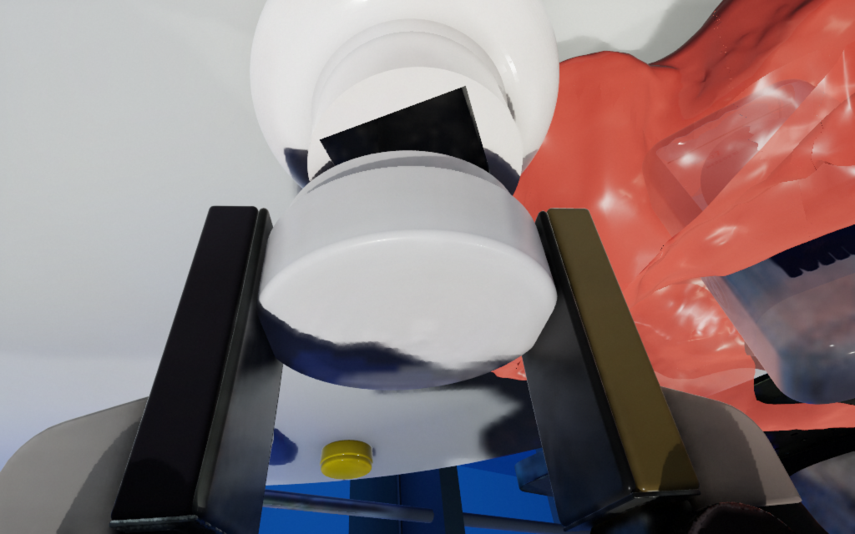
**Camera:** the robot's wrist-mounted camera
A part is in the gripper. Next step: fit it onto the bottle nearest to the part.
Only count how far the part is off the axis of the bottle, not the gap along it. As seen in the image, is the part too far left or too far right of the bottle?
Too far left
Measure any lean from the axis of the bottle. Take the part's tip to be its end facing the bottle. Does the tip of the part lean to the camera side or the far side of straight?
It leans to the camera side, by 7.3°.
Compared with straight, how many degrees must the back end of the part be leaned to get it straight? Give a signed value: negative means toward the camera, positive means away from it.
-7.3°
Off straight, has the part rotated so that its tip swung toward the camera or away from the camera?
Toward the camera
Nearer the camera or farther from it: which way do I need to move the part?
Nearer the camera.
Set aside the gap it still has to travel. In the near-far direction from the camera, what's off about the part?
It's too far from the camera.
